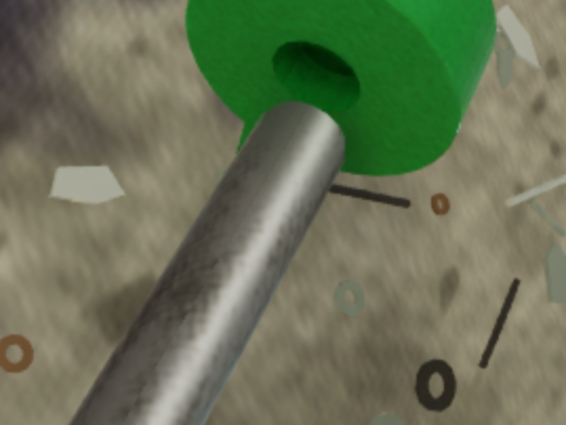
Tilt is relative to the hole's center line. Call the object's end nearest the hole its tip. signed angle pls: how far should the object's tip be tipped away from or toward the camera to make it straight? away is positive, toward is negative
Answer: -5.6°
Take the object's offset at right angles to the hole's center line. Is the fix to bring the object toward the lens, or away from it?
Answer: Toward the lens, 3 mm.
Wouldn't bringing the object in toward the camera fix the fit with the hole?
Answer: Yes
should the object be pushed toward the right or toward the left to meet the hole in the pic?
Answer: toward the left
